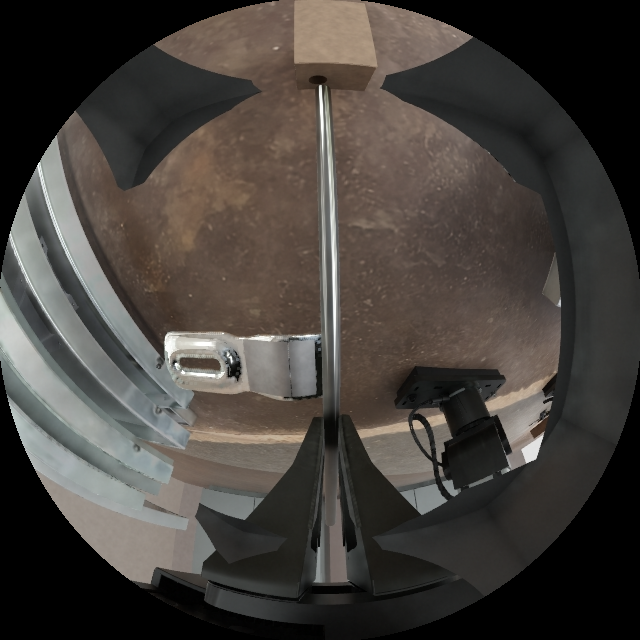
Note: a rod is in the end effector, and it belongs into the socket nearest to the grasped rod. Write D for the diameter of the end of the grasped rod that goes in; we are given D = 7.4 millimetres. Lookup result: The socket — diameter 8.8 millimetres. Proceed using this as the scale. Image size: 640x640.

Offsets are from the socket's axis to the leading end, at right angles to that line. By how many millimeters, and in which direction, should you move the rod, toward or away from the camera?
1.5 mm toward the camera
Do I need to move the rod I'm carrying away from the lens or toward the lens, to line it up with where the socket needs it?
I need to move it toward the lens.
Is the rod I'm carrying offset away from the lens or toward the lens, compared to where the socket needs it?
It's offset away from the lens.
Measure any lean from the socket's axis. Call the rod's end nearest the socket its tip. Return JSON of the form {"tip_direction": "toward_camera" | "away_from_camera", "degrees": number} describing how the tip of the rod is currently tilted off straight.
{"tip_direction": "away_from_camera", "degrees": 15}
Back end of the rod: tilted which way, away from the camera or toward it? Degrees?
Toward the camera, 15°
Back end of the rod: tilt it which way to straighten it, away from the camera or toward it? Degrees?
Away from the camera, 15°
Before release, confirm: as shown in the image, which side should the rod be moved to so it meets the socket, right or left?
Left
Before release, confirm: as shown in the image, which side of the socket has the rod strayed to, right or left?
Right
